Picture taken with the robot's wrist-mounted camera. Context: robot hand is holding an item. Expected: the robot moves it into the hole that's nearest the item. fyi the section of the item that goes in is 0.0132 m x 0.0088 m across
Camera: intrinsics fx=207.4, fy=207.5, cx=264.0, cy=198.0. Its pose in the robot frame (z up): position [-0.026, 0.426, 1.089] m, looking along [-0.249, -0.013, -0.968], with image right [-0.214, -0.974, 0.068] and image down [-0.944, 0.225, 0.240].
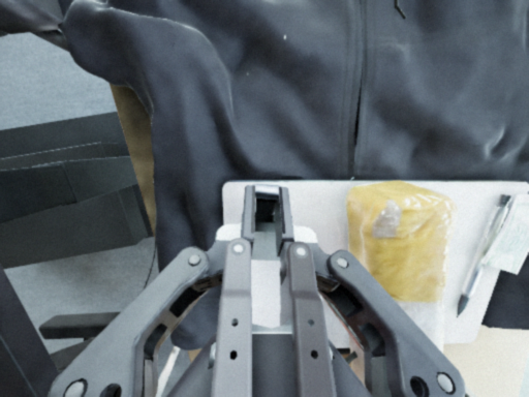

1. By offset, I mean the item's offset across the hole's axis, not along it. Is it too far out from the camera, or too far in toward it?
Too far out from the camera, 4.7 mm.
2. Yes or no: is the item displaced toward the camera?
No
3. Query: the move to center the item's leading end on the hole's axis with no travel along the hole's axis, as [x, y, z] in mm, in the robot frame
[-1.3, 1.4, 4.3]
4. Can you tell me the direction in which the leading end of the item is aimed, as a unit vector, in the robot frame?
[-0.72, 0.17, -0.68]
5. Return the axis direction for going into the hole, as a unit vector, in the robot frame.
[-0.90, 0.25, -0.36]
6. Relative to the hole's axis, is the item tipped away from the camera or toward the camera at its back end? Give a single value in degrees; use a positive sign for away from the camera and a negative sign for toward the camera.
-22.0
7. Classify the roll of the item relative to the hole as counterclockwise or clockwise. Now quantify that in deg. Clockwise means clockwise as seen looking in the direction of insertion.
Clockwise, 1.8 degrees
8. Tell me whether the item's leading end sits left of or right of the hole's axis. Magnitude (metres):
Right, 0.0005 m
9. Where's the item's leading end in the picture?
(265,209)
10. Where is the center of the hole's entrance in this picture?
(263,217)
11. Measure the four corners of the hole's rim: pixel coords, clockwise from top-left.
(253,212), (273,213), (274,222), (252,221)
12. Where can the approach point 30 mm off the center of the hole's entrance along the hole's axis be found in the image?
(267,179)
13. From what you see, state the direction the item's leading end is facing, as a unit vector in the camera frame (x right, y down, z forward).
[-0.05, 0.55, 0.83]
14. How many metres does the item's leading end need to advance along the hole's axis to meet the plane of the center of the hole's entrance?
0.0031 m
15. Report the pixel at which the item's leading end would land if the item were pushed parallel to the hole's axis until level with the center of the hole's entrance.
(264,213)
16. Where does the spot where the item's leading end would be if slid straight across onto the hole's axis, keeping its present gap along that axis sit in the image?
(264,213)
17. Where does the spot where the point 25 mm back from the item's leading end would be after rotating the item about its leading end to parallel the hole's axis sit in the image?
(268,178)
